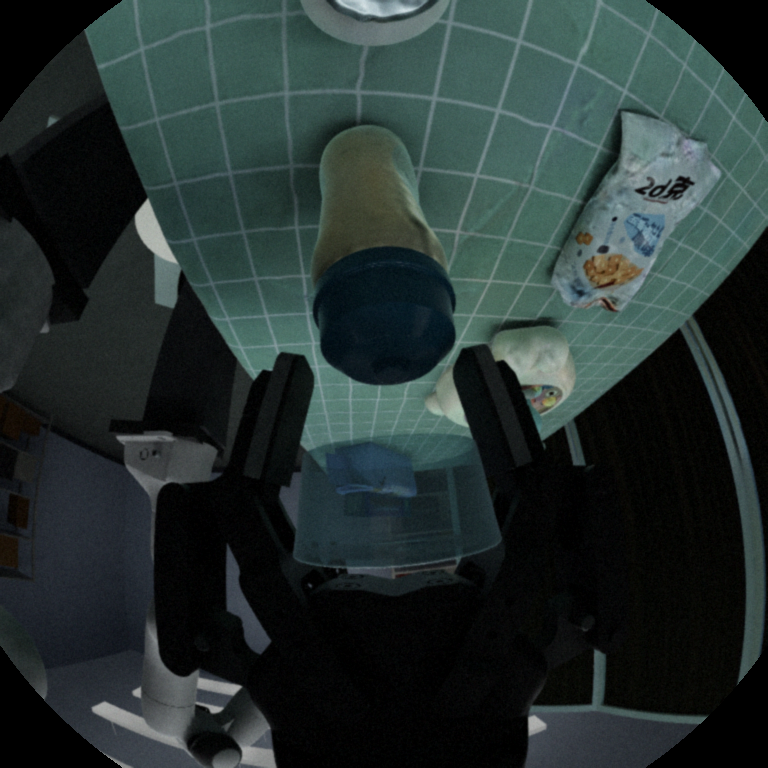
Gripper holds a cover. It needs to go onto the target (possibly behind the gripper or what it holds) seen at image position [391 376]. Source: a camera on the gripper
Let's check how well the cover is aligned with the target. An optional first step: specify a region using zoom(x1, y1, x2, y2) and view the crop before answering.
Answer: zoom(240, 300, 530, 590)
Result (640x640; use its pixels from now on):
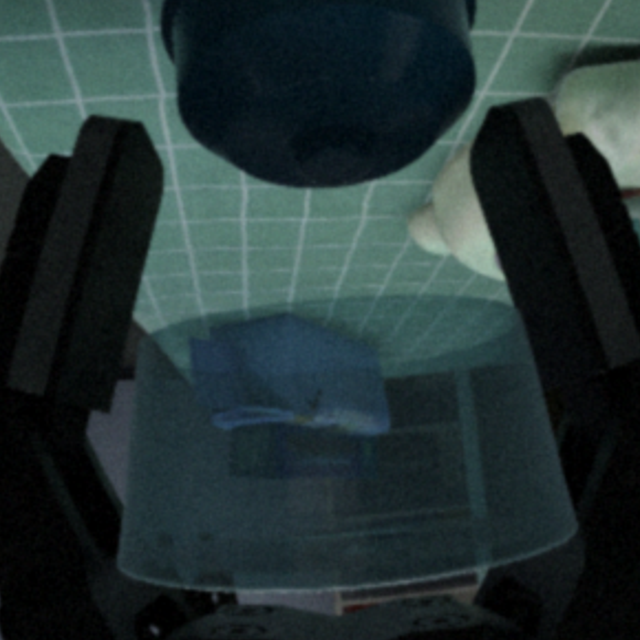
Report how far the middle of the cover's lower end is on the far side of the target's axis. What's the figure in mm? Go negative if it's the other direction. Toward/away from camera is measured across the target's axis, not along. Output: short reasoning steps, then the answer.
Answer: Leading end at (331, 344), target at (334, 168)
Gap along the axis ≈ 23.4 mm
Pushed straight on, it lands at (316, 178)
Its miss has a component of 8.4 px away from the camera
Scale that way ≈ 3.42 px/mm
Offset = 8.4 / 3.42 = 2.5 mm
Final answer: 2.5
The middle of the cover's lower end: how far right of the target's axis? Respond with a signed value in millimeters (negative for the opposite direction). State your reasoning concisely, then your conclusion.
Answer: Leading end at (331, 344), target at (334, 168)
Gap along the axis ≈ 23.4 mm
Pushed straight on, it lands at (316, 178)
Its miss has a component of 18.4 px left
Scale that way ≈ 7.34 px/mm
Offset = 18.4 / 7.34 = 2.5 mm
Final answer: -2.5
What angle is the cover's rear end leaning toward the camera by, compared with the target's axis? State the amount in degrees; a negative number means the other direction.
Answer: -4
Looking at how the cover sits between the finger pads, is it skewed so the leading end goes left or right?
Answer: left
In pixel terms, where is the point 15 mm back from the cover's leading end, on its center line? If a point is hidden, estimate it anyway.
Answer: (340, 463)
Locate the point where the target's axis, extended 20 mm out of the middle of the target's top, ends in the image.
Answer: (348, 310)
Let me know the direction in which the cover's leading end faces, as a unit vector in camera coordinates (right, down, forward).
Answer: [-0.07, -0.92, 0.39]
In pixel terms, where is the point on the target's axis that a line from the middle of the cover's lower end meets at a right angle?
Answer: (350, 337)
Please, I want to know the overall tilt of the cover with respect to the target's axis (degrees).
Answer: 4
